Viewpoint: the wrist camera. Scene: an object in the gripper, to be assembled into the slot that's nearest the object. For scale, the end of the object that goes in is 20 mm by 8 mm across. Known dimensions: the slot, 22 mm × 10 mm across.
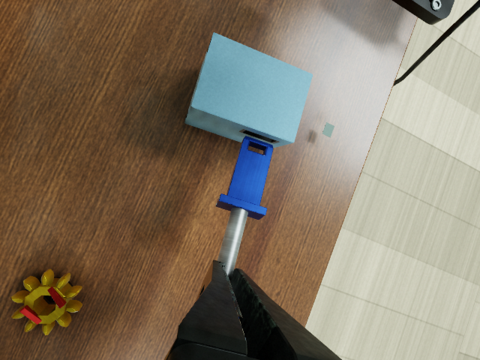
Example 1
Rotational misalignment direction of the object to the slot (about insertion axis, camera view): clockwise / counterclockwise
counterclockwise
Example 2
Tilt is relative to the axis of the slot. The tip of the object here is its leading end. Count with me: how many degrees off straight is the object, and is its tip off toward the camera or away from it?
18.4 degrees, away from the camera.
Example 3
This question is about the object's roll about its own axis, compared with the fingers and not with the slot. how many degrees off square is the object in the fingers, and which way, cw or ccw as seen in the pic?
6.7° ccw
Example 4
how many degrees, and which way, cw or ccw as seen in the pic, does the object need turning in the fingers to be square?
6.7° cw
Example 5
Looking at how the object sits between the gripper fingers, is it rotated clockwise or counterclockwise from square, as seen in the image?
Counterclockwise
